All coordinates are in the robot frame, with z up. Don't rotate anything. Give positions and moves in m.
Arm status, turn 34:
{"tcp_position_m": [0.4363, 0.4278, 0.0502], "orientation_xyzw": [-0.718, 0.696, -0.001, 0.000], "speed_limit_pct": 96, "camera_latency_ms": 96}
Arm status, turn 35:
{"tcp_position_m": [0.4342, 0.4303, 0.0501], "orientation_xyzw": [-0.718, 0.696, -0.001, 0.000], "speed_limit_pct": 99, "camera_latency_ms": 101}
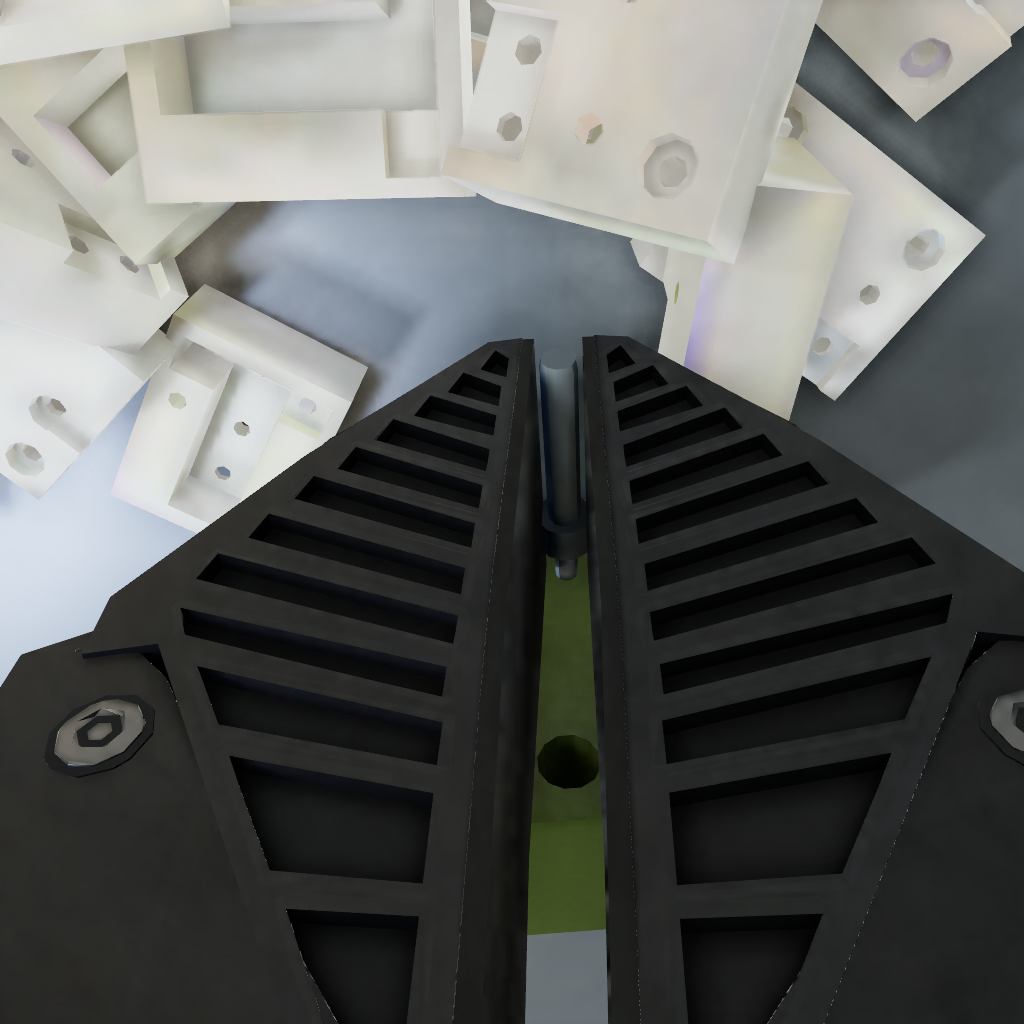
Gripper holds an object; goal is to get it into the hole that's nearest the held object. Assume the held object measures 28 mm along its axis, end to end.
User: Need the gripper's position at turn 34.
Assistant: [0.4363, 0.4278, 0.0502]
